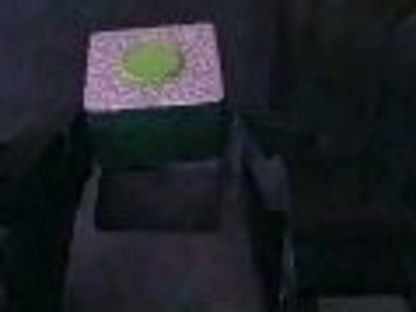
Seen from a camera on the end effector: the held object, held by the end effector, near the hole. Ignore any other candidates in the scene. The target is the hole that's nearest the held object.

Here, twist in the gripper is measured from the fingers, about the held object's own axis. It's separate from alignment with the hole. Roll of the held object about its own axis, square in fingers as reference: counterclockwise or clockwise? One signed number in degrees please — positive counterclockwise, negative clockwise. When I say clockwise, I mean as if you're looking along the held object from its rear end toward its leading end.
+2
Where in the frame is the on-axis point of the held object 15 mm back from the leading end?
x=154, y=81
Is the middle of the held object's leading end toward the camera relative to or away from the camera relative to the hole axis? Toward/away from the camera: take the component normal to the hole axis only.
Toward
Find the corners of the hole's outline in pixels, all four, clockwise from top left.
x=104, y=142, x=218, y=142, x=223, y=233, x=91, y=232
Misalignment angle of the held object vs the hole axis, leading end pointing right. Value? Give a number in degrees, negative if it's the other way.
+3
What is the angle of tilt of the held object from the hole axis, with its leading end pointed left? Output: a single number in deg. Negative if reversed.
-3
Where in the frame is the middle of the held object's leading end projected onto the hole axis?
x=156, y=115
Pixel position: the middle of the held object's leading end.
x=159, y=121
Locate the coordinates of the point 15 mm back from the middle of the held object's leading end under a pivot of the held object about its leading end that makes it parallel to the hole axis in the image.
x=157, y=81
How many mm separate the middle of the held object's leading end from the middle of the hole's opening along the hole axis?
30.2 mm
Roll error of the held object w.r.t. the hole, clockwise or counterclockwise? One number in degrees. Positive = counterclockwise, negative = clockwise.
+3
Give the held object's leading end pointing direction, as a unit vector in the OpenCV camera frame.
[0.09, 0.73, 0.68]
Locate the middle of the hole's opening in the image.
x=159, y=184
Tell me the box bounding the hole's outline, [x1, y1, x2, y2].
[91, 142, 223, 233]
